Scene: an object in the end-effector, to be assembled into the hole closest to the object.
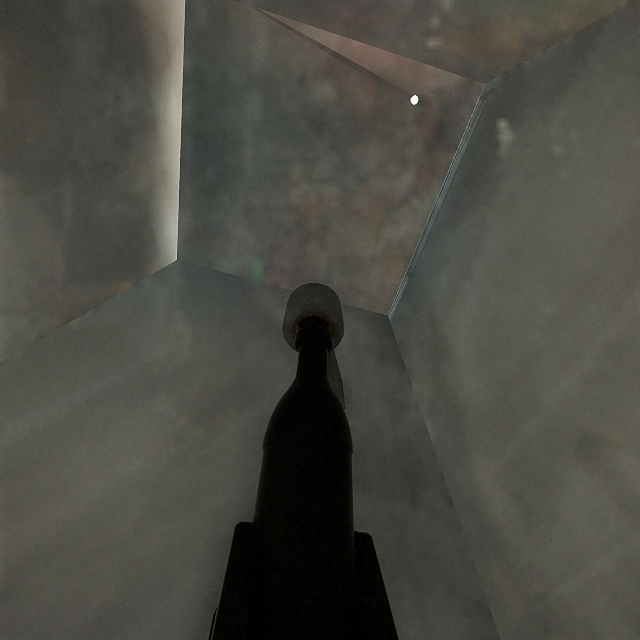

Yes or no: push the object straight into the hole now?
No. Tilt the object's tail end 23° toward the viewer, pivoting on its leading end. Shift the object 6.5 mm away from the viewer. Then push it straight in.
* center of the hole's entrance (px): (313, 330)
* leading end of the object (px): (314, 335)
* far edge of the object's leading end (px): (314, 346)
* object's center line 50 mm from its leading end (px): (307, 451)
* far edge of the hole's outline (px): (313, 345)
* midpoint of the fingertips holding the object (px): (299, 549)
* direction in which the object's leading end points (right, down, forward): [0.03, -0.78, 0.62]
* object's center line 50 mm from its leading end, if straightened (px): (312, 420)
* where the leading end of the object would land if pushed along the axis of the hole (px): (314, 319)
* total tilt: 23°
